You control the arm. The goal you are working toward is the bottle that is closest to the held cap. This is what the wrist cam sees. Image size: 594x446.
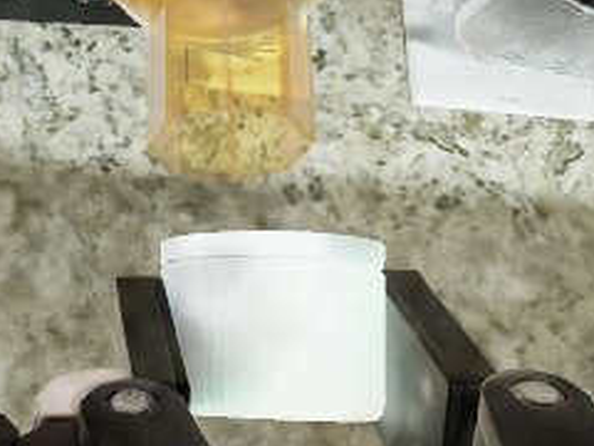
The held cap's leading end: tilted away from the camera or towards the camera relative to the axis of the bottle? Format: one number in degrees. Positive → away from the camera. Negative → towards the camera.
-16
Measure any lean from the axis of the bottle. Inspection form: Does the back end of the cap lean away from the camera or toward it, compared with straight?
The back end leans 16° away from the camera.
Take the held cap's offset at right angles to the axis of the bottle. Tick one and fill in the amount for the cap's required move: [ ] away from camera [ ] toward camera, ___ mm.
Away from camera, 7.7 mm
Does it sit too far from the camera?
No.
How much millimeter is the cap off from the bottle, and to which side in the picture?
5.3 mm to the right
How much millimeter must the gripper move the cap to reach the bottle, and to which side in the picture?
5.3 mm to the left
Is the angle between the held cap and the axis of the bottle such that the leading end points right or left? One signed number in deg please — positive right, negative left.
3
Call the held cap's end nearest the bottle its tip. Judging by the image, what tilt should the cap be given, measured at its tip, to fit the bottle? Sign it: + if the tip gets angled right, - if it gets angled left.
-3°
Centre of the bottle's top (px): [230, 146]
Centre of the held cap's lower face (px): [269, 244]
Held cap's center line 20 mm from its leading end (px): [267, 383]
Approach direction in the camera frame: [0.04, -0.92, 0.39]
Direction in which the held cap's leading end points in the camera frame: [0.04, -0.99, 0.12]
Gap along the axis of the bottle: 20.8 mm
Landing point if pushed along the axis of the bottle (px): [263, 120]
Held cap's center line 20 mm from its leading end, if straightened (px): [276, 377]
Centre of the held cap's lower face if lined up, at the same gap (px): [234, 266]
